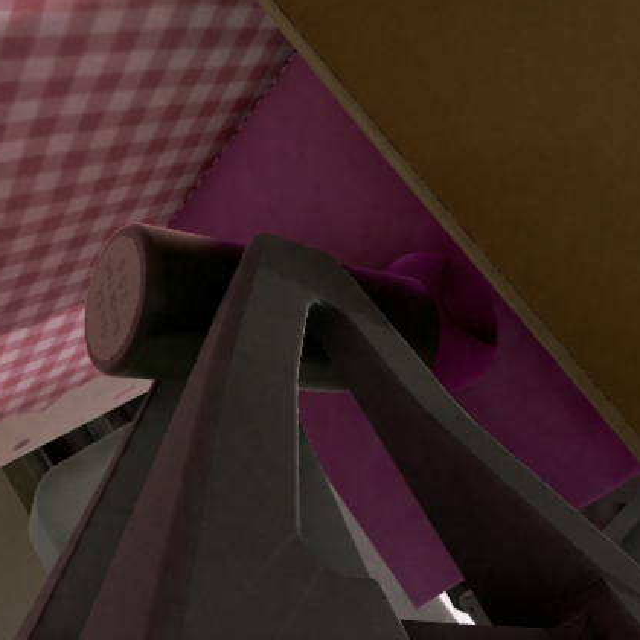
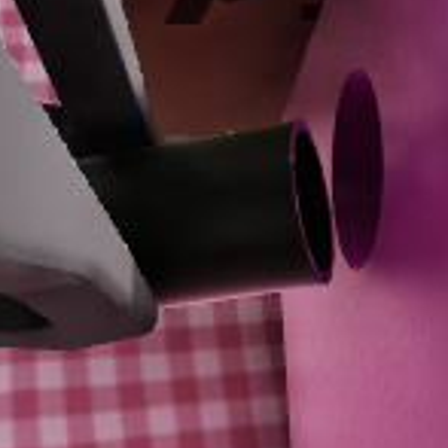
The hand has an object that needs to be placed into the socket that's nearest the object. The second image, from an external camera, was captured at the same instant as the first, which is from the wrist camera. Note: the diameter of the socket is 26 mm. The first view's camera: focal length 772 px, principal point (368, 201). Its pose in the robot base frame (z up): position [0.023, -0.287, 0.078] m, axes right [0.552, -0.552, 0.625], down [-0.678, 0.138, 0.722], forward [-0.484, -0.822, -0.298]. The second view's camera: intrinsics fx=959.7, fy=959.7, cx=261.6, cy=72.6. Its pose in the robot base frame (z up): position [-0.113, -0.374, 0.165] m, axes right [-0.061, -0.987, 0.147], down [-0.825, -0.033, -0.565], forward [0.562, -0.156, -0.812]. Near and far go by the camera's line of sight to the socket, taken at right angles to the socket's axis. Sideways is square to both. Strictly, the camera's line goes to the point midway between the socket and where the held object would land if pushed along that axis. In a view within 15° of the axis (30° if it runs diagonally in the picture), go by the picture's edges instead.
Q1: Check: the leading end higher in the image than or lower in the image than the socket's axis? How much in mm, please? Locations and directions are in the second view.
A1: Lower, 4 mm
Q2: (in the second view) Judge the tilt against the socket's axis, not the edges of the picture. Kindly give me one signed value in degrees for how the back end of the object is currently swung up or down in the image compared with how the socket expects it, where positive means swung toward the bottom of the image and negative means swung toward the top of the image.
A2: +10°
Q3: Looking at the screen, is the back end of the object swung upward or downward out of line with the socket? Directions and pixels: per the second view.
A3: downward
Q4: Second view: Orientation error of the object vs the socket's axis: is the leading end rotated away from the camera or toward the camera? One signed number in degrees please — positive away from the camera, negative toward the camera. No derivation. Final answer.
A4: -24
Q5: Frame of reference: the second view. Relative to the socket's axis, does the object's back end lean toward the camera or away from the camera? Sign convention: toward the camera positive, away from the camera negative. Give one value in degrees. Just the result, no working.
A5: -24
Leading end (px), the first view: (397, 335)
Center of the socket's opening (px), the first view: (431, 322)
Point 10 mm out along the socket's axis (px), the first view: (403, 338)
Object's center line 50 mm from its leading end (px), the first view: (135, 300)
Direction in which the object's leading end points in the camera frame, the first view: [0.75, 0.21, 0.63]
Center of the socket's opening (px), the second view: (354, 168)
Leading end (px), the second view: (313, 200)
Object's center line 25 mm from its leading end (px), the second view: (132, 230)
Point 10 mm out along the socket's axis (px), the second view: (278, 166)
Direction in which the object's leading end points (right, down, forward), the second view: [0.96, -0.19, -0.23]
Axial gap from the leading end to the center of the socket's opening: 5 mm
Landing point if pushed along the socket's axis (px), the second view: (354, 201)
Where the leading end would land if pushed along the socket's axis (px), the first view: (412, 327)
